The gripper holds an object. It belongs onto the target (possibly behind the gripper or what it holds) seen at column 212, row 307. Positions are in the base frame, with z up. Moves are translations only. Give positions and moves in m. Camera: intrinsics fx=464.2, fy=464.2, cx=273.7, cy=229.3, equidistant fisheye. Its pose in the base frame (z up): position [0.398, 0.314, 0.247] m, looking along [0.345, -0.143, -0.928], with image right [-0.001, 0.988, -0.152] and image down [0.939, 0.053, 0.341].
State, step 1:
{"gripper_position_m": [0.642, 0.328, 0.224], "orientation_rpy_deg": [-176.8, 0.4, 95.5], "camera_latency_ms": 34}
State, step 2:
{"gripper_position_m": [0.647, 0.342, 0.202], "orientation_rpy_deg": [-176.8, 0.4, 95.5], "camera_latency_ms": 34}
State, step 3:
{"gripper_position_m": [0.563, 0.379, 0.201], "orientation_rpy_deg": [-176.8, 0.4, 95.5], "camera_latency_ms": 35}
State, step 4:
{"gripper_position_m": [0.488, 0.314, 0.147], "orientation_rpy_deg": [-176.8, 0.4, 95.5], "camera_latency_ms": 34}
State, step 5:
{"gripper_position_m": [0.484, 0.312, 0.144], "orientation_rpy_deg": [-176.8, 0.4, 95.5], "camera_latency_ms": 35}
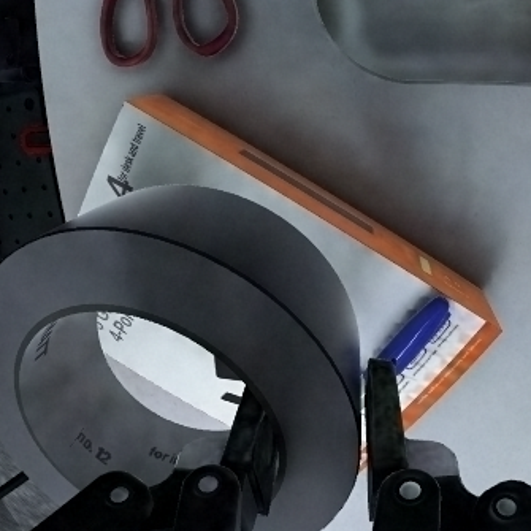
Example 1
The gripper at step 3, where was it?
[0.563, 0.379, 0.201]
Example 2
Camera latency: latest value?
35 ms
